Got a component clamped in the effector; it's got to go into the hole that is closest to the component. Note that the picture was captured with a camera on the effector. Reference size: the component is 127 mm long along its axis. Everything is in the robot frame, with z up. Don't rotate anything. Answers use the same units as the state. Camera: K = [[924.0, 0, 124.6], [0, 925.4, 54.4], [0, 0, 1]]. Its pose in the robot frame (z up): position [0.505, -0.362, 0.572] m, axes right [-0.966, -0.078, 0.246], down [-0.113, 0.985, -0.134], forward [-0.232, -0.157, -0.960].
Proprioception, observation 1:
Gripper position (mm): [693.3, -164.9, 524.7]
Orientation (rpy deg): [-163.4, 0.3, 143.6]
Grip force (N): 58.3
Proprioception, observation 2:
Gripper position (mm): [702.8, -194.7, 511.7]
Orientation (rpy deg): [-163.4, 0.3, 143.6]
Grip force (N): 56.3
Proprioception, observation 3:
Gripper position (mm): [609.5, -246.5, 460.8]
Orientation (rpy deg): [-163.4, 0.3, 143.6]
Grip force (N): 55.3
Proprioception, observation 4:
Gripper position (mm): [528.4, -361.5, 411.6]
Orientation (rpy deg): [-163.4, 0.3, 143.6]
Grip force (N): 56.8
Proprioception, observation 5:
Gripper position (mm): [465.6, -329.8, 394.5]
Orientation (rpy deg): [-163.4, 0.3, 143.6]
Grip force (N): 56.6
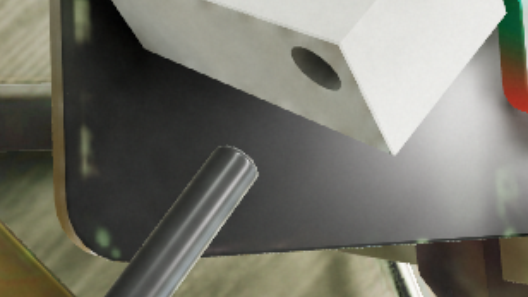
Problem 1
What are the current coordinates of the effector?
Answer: [465.6, -329.8, 394.5]

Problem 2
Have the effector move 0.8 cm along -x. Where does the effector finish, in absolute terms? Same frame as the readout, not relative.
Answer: [457.6, -329.8, 394.5]
